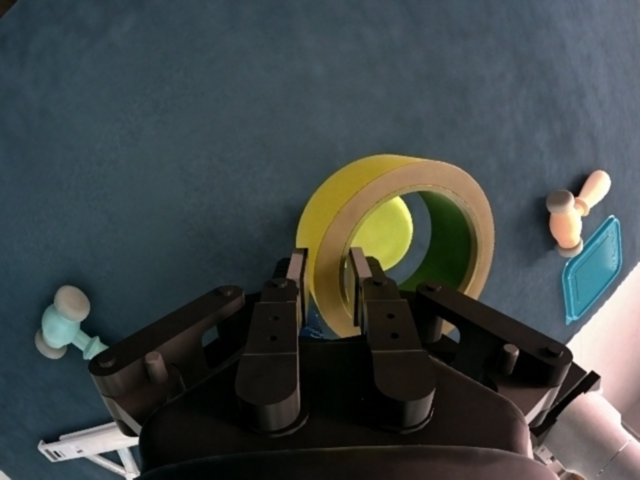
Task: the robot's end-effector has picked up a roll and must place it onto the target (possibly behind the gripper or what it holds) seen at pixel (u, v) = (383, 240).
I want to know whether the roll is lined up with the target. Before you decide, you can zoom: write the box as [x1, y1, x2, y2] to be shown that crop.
[250, 100, 530, 380]
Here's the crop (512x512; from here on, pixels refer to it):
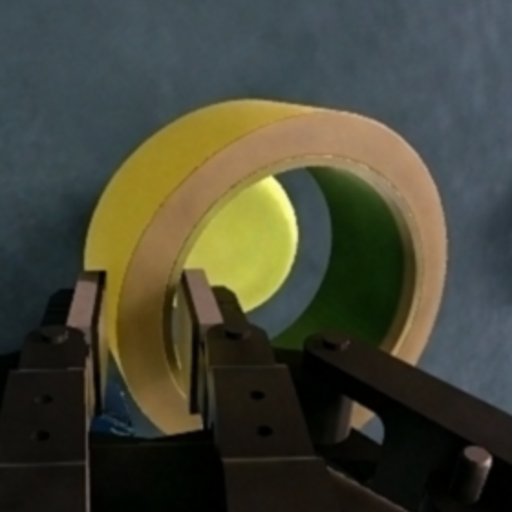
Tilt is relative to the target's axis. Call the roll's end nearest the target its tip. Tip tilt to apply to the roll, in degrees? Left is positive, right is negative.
-3°
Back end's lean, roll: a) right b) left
a
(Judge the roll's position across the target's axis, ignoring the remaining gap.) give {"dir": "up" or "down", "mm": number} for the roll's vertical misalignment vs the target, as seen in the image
{"dir": "up", "mm": 3.2}
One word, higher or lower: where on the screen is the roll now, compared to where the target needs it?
higher
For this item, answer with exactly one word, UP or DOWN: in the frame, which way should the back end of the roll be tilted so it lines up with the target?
UP
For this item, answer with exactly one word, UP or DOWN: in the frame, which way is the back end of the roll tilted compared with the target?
DOWN
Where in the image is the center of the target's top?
[244, 257]
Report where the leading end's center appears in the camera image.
[236, 252]
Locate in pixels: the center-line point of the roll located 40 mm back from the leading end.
[291, 292]
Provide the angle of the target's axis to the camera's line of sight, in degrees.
27 degrees
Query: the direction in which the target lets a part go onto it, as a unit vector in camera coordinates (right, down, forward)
[-0.18, -0.27, 0.95]
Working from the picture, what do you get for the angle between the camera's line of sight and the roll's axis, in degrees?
29 degrees
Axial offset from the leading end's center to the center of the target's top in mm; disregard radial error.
3.5 mm
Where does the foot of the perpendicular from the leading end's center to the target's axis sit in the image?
[248, 260]
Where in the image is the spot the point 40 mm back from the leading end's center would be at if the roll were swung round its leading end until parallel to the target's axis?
[285, 289]
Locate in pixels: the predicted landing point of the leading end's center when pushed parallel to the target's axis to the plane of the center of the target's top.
[233, 249]
